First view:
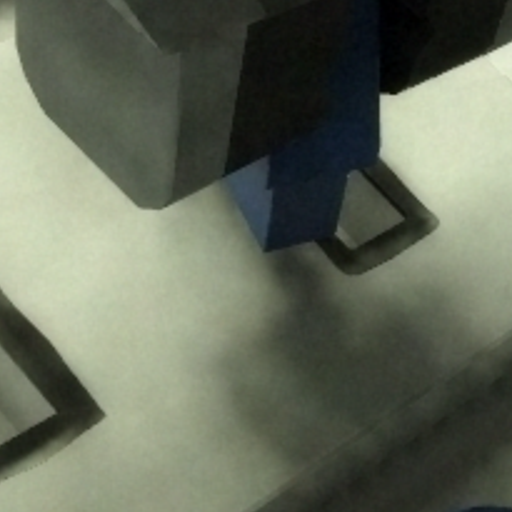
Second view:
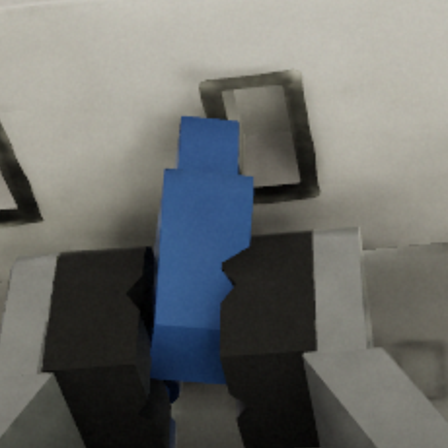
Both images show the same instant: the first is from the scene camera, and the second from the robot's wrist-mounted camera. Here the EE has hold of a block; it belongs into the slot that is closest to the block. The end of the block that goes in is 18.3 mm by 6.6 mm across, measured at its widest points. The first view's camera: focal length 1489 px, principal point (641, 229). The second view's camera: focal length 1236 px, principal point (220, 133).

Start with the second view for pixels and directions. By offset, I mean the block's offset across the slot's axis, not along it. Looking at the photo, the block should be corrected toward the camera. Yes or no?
Yes
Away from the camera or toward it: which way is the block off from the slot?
away
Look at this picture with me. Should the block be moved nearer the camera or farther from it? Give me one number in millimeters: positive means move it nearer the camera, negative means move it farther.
+1.2 mm
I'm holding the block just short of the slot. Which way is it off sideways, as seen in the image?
Left.
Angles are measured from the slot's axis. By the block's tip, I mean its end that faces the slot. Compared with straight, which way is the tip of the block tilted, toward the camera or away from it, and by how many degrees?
Away from the camera, 4°
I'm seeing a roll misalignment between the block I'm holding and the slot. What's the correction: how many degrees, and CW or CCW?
16° CCW
